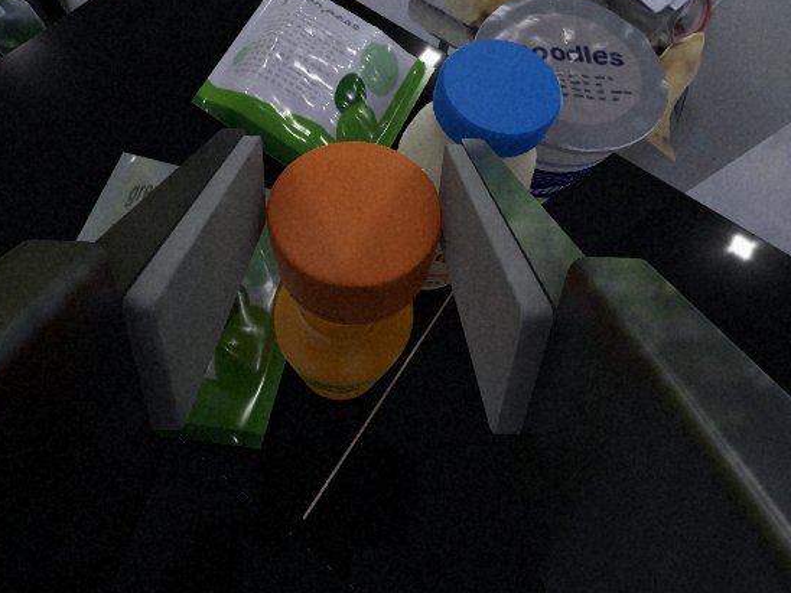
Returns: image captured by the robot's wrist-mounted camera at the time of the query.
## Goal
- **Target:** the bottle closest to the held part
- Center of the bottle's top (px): (344, 277)
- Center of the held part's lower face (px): (353, 251)
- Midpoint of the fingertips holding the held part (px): (352, 182)
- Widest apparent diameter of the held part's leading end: 154 px
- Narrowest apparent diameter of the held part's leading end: 137 px
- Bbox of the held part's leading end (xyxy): [276, 188, 430, 326]
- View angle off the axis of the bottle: 16 degrees
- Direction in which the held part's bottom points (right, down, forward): [-0.06, 0.53, 0.84]
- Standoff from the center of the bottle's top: 26.7 mm
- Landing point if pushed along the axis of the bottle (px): (350, 285)

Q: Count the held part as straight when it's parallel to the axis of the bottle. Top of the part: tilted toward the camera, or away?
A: Away

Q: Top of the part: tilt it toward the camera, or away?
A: Toward

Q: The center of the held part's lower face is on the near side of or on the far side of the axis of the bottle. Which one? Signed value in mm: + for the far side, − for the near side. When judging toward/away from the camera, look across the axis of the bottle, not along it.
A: -1.9

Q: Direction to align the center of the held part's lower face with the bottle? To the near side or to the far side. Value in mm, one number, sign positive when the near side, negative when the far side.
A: -1.9

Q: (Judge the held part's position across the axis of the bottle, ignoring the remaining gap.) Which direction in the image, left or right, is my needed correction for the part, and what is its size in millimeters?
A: Left, 1.6 mm

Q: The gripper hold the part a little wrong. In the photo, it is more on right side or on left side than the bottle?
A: Right side
